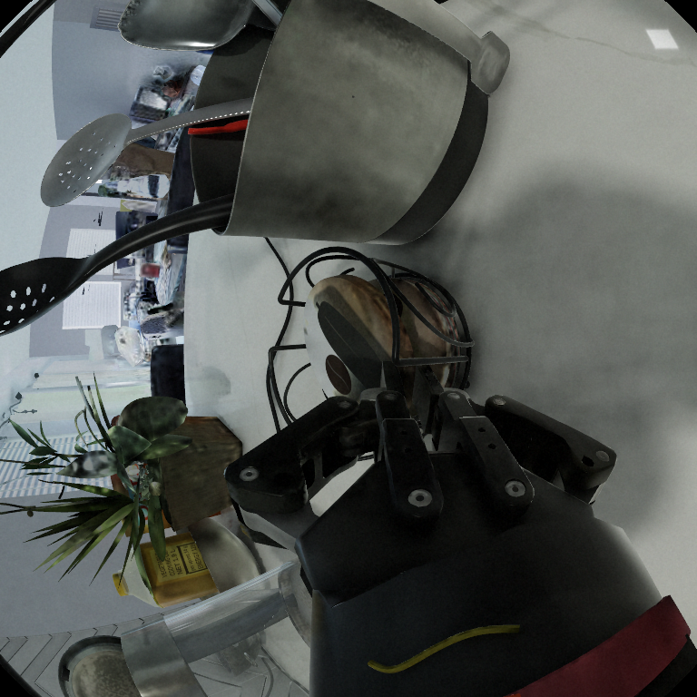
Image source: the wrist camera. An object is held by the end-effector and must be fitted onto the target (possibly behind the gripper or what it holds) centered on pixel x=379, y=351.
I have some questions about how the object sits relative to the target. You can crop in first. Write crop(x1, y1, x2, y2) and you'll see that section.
crop(230, 230, 520, 520)
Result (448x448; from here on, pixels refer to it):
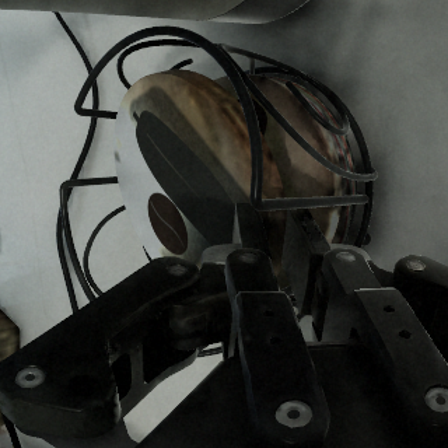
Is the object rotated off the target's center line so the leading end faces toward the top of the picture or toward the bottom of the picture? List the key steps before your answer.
Leading end at (196, 189)
10 mm back along its center line: (177, 197)
If it were straight, that would be at (178, 190)
The difference has a component of 6.6 px toward the bottom of the picture
At about 2.53 px/mm, that's 6.6 / 2.53 = 2.6 mm
Its tail end leans asin(2.6 / 10) = 15° that way, so its leading end points toward the top of the picture
Answer: up
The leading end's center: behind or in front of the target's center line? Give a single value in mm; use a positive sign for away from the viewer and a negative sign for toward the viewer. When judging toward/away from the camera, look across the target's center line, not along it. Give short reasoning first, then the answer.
Leading end at (196, 189), target at (231, 187)
Gap along the axis ≈ 20.8 mm
Pushed straight on, it lands at (230, 187)
Its miss has a component of 1.4 px away from the viewer
Scale that way ≈ 1.72 px/mm
Offset = 1.4 / 1.72 = 0.8 mm
Answer: 0.8
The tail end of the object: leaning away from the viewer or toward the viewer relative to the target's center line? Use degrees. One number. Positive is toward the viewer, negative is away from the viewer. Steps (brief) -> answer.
Leading end at (196, 189)
10 mm back along its center line: (177, 197)
If it were straight, that would be at (178, 190)
The difference has a component of 2.8 px away from the viewer
At about 1.72 px/mm, that's 2.8 / 1.72 = 1.6 mm
Its tail end leans asin(1.6 / 10) = 9° that way, so its leading end points toward the viewer
Answer: -9
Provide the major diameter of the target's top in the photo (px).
227
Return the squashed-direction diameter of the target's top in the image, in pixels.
173
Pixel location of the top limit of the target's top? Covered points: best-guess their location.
(223, 75)
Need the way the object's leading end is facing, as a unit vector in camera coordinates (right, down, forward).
[0.78, -0.31, 0.54]
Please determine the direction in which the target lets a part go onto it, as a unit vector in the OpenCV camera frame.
[0.72, -0.04, 0.69]
